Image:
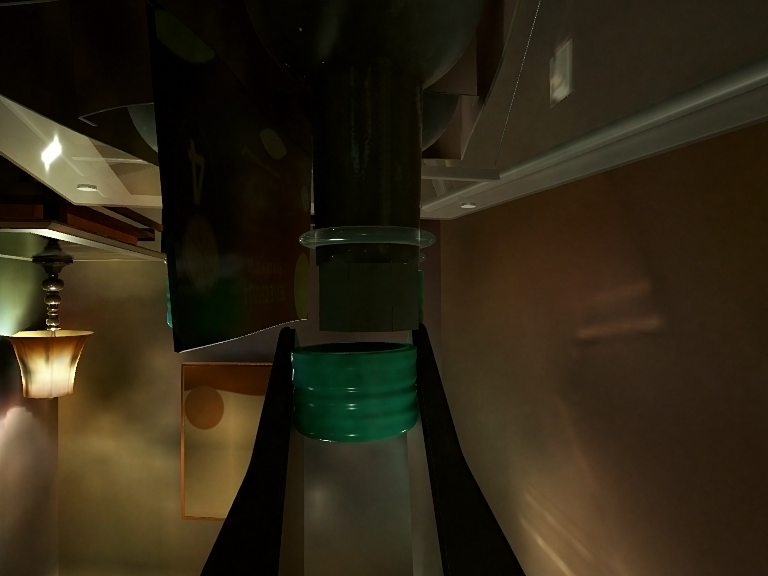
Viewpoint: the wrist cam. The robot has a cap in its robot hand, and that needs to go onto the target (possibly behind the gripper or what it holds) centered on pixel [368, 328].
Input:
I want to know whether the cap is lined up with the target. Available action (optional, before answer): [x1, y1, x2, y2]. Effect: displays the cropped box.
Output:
[280, 280, 500, 500]
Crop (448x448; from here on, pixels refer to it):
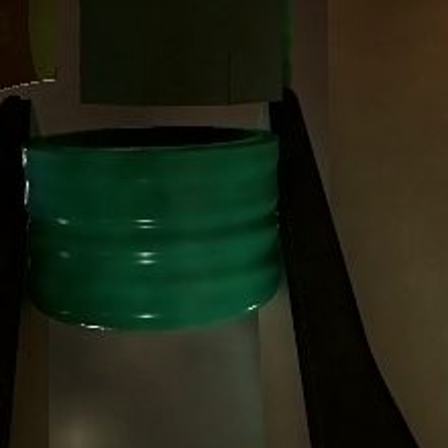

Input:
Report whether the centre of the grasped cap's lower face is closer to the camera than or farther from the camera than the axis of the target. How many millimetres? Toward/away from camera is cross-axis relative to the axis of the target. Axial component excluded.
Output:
Hard to tell from this view: probably between 1.0 mm farther and 14.0 mm farther. I'd look again from closer, or from another side.

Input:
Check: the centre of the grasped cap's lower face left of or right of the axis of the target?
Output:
Left

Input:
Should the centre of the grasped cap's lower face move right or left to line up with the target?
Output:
Right

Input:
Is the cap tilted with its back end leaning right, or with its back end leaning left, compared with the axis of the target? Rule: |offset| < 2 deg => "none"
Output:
none
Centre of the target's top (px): (179, 99)
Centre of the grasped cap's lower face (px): (150, 136)
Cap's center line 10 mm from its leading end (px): (153, 236)
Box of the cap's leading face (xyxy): [21, 125, 278, 150]
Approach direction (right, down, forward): [-0.01, -1.00, 0.01]
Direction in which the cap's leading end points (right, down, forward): [-0.03, -1.00, 0.02]
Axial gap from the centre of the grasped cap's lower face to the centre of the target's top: 3.9 mm
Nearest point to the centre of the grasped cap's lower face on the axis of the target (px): (180, 139)
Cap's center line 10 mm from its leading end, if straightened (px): (151, 236)
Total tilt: 1.1 deg
